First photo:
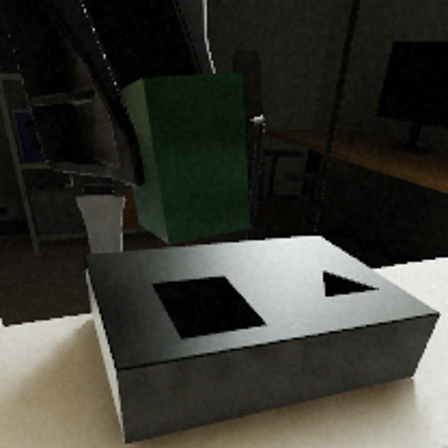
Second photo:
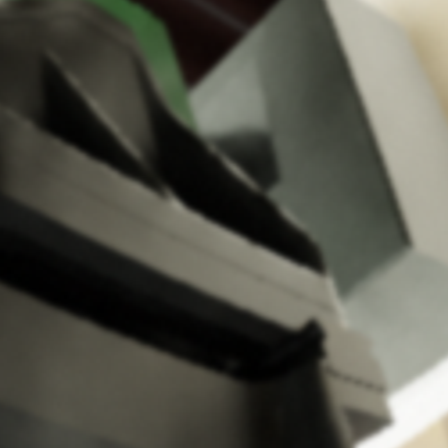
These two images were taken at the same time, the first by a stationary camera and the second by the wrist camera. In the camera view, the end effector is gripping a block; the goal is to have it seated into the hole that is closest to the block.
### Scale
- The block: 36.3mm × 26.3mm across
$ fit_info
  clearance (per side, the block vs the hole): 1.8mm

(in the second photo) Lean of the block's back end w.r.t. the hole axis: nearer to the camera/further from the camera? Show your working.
If it were straight, the block would be seen about 66° from end-on
It's seen about 56° from end-on
Its back end leans 66 - 56 = 10° nearer to the camera, so its leading end points further from the camera
Final answer: Nearer
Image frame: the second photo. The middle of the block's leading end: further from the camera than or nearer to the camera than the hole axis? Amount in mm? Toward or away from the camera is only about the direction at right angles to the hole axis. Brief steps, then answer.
The second photo: leading end at (134, 124), hole at (217, 158)
The first photo: leading end at (190, 226), hole at (205, 303)
Let g be the gap along the axis, d the offset away from the second photo's camera, and s the offset downward in the second photo
s ≈ 1.9 mm
In the second photo it looks 17.0 mm out along the axis: 0.87 g + 0.49 d = 17.0
In the first photo it looks -6.1 mm across the axis (right is positive): 0.8 d + 0.6 s = -6.1
Solving: g = 24.6 mm, d = -9.0 mm
Final answer: Nearer, 9.0 mm
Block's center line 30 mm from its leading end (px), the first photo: (176, 120)
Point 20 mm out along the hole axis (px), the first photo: (207, 248)
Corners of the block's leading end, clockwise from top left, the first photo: (138, 224), (206, 212), (250, 228), (168, 244)
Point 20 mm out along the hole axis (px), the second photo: (141, 117)
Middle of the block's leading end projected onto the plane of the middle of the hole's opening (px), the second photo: (232, 176)
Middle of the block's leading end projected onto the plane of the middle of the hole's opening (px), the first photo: (189, 293)
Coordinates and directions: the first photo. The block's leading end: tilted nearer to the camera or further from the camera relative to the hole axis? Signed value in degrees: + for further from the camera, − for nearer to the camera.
-6
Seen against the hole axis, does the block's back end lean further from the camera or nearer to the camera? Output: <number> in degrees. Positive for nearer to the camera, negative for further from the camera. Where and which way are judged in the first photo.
-6
